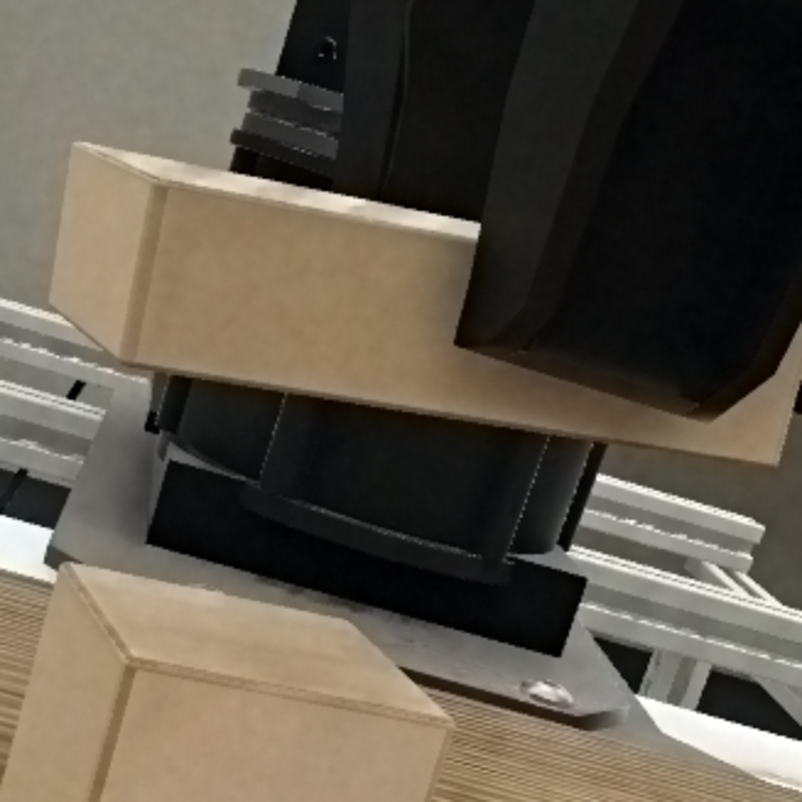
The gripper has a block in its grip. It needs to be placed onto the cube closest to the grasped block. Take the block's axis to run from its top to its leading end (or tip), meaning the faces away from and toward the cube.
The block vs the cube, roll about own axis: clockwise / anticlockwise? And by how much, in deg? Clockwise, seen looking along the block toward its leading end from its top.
anticlockwise, 1 degree
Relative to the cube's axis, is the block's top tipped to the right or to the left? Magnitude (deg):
left, 5 degrees
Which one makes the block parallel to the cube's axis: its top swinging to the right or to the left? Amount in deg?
right, 5 degrees
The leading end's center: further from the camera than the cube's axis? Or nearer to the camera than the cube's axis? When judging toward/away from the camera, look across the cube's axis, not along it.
further
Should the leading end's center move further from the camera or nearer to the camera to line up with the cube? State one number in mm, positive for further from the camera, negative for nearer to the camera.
-6
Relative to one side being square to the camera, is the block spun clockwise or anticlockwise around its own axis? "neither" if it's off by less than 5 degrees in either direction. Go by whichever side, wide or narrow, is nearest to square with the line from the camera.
anticlockwise
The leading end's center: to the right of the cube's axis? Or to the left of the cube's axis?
right
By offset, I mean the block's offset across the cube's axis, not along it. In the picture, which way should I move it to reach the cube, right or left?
left
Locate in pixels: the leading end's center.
[412, 388]
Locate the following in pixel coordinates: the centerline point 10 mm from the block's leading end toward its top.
[438, 273]
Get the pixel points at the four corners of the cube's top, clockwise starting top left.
[54, 555], [352, 618], [464, 724], [124, 658]
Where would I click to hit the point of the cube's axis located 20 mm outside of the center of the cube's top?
[315, 417]
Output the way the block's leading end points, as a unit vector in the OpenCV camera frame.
[-0.20, 0.92, 0.34]
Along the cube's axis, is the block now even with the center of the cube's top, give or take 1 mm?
no
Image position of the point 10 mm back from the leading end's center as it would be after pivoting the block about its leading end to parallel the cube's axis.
[447, 275]
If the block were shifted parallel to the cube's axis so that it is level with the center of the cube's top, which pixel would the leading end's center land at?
[332, 643]
